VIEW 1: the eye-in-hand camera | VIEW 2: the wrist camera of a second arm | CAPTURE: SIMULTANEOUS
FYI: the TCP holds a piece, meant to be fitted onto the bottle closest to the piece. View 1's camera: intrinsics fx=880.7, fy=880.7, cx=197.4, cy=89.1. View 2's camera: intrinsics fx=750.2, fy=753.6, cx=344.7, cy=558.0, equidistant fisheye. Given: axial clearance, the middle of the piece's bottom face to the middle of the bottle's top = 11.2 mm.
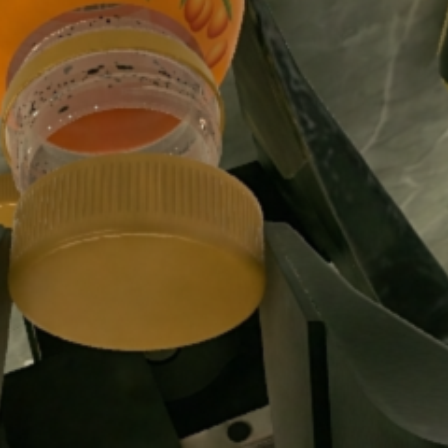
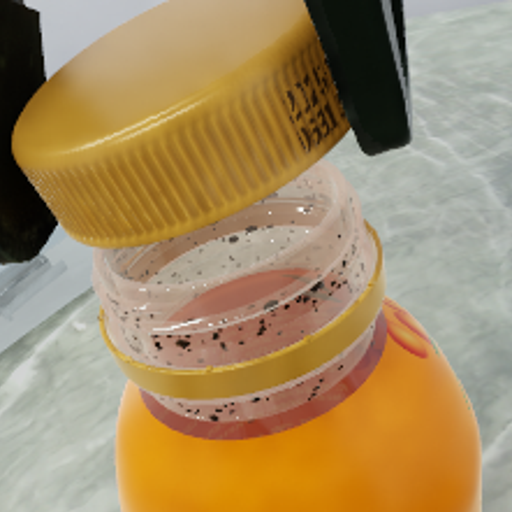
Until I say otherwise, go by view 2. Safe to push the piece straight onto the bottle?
No. Swing the piece's tail end 10° right and 4° away from the camera, pivoting on its leading end. Move the piece 0.15 cm left and 0.11 cm away from the camera. Then guide it straight on.
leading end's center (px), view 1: (139, 226)
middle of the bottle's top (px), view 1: (120, 175)
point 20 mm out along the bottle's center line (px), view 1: (134, 269)
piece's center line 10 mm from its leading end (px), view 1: (138, 280)
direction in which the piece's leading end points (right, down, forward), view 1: [-0.03, -0.75, 0.66]
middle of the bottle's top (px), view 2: (216, 210)
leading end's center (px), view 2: (205, 134)
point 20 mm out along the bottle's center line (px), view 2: (172, 72)
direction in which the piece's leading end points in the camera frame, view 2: [0.30, 0.43, 0.85]
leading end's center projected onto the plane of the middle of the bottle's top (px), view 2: (228, 210)
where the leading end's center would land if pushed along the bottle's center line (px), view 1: (131, 175)
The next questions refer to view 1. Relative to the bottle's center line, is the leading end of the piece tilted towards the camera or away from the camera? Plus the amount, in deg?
towards, 6°
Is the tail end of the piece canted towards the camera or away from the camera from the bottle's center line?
away
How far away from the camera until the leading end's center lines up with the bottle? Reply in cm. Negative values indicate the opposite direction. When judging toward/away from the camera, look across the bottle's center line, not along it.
-0.06
